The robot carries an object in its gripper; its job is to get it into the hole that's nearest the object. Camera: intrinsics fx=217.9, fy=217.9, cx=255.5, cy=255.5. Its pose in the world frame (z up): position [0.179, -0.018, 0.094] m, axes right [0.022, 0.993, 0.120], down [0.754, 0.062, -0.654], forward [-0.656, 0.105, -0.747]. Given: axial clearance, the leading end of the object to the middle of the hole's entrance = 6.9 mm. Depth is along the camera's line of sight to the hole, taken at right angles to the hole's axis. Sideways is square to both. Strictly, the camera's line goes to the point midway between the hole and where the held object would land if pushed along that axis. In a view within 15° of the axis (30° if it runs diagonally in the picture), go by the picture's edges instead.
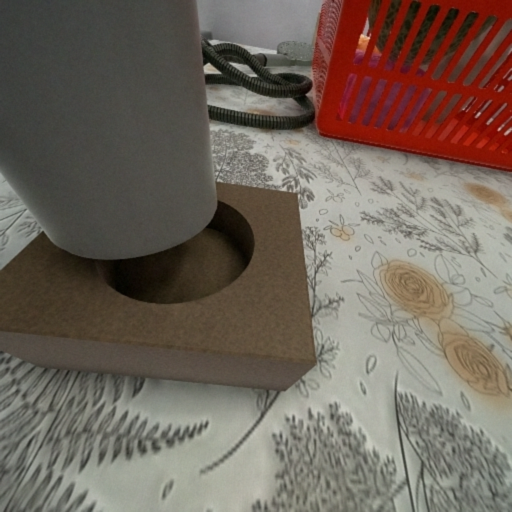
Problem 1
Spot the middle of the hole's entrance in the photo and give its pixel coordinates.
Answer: (180, 237)
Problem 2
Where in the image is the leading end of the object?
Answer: (143, 211)
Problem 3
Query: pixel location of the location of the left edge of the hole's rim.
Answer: (94, 254)
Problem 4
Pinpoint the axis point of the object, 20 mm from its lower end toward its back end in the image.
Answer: (120, 147)
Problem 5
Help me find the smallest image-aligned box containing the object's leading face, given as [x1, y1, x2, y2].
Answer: [52, 182, 216, 261]
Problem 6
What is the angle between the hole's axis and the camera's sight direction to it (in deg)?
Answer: 46 degrees
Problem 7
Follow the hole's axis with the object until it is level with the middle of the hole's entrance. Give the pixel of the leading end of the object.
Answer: (148, 227)
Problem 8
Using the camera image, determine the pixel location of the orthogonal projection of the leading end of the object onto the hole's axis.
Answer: (178, 222)
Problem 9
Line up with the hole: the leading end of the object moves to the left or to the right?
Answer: right
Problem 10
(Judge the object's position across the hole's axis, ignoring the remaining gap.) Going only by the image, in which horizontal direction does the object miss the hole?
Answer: Leftward
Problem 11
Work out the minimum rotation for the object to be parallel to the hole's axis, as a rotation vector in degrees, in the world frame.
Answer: [-5, 8, 0]
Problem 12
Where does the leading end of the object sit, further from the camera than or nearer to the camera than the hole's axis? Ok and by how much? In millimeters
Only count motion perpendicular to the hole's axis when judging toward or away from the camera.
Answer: further, 8 mm
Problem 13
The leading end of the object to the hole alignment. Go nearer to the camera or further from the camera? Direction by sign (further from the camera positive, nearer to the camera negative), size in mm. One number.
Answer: -8
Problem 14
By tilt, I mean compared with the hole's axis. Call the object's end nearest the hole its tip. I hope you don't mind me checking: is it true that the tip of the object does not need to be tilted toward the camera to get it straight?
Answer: Yes
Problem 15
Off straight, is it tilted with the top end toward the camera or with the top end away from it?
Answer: Top away
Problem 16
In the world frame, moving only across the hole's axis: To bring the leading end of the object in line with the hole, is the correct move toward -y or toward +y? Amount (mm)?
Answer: +y, 12 mm
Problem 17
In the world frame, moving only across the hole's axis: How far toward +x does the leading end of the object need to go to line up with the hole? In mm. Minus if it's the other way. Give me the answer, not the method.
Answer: 4
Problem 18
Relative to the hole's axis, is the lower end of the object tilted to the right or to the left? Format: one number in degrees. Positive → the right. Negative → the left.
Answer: 2
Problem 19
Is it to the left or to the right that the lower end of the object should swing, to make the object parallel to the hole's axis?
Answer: left
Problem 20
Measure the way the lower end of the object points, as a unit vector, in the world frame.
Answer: [0.13, 0.09, -0.99]
